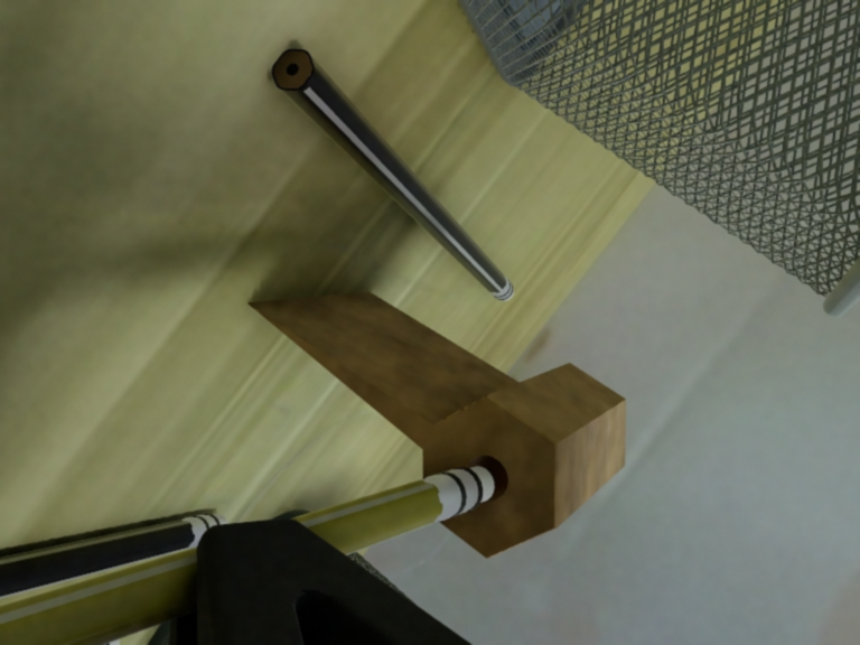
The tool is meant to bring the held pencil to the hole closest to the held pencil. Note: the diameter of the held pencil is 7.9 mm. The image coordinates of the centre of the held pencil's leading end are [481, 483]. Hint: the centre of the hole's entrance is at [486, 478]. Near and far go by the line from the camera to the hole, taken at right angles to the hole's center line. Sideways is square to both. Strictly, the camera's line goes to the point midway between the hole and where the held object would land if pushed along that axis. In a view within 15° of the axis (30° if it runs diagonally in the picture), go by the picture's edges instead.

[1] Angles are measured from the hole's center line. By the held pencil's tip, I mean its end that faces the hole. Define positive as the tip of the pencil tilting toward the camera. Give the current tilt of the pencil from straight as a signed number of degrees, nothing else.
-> 9
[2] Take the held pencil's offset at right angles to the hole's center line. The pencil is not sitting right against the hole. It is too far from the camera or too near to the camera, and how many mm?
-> Too far from the camera, by 1.1 mm.
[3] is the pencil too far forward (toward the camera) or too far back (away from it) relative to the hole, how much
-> too far back, 1.1 mm
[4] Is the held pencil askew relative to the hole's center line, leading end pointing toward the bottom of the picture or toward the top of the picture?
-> down
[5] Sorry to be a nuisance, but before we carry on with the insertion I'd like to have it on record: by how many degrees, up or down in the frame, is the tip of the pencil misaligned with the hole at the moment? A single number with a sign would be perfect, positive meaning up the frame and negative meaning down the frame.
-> -8°
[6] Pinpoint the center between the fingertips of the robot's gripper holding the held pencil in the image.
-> [234, 552]
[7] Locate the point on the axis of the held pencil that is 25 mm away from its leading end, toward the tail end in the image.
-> [395, 511]
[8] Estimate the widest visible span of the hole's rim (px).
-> 47
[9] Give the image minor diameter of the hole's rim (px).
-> 41
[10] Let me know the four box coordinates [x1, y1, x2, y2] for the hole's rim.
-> [465, 455, 508, 500]
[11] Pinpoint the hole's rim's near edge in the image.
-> [504, 467]
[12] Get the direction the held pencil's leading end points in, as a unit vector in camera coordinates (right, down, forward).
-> [0.61, -0.05, 0.79]
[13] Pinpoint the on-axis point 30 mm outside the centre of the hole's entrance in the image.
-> [413, 523]
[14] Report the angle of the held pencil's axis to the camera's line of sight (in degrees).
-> 37
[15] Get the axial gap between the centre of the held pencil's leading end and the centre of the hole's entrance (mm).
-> 0.7
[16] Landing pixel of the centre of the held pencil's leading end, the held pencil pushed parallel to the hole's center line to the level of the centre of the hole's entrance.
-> [482, 482]
